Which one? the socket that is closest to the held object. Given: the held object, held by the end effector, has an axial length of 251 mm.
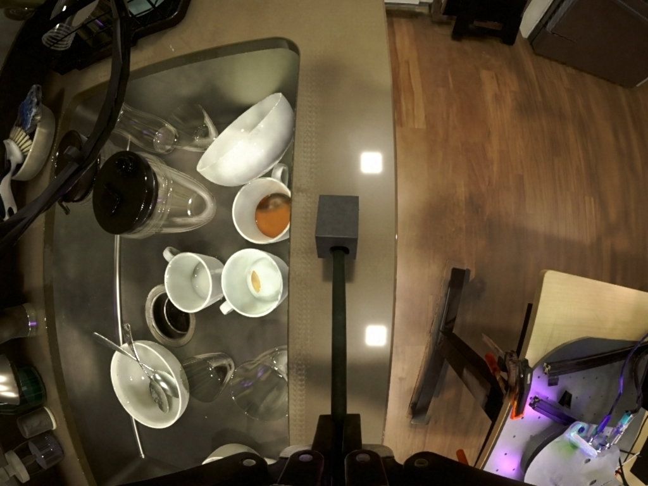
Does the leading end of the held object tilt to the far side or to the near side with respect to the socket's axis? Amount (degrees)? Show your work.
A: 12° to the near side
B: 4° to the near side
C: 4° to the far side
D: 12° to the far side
If it were straight, the held object would be seen about 61° from end-on
It's seen about 49° from end-on
Its back end leans 61 - 49 = 12° to the near side, so its leading end points to the far side
Answer: D
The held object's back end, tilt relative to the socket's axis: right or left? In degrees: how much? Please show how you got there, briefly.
Leading end at (338,252)
50 mm back along its center line: (339,324)
If it were straight, that would be at (333,330)
The difference has a component of 5.0 px right
At about 1.84 px/mm, that's 5.0 / 1.84 = 2.7 mm
Its back end leans asin(2.7 / 50) = 3° that way, so its leading end points left
Answer: right, 3°
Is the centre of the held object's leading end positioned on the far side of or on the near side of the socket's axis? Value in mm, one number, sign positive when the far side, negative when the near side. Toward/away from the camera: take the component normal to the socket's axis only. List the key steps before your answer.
Leading end at (338,252), socket at (339,251)
Gap along the axis ≈ 2.9 mm
Pushed straight in, it lands at (338,248)
Its miss has a component of 2.3 px to the near side
Scale that way ≈ 0.78 px/mm
Offset = 2.3 / 0.78 = 2.9 mm
Answer: -2.9
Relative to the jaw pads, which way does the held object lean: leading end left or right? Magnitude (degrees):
0°
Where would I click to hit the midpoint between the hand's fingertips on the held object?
(339,434)
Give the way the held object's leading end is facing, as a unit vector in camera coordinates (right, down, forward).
[0.02, -0.73, 0.68]
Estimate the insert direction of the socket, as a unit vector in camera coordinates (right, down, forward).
[0.08, -0.86, 0.51]
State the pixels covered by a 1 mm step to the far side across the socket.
0.8
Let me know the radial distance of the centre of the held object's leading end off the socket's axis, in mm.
3.0 mm
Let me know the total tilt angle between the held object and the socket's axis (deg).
12°
